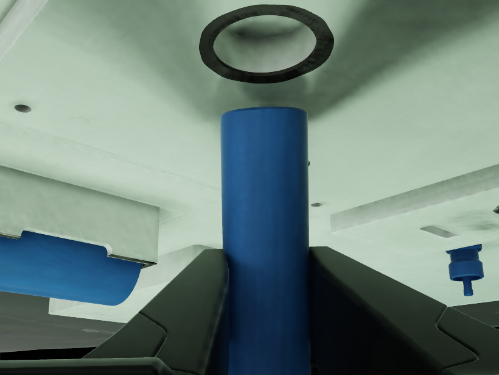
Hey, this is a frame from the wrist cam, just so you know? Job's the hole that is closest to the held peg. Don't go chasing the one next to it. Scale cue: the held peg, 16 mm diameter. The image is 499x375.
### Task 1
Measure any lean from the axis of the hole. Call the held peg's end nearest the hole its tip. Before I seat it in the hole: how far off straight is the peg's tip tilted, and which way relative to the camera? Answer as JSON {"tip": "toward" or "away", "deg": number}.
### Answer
{"tip": "toward", "deg": 20}
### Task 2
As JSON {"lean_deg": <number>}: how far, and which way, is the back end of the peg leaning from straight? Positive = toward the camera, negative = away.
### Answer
{"lean_deg": -20}
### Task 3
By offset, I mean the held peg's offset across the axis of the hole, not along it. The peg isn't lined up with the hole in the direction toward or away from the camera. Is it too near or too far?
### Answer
Too far
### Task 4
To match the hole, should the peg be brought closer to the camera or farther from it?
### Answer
Closer
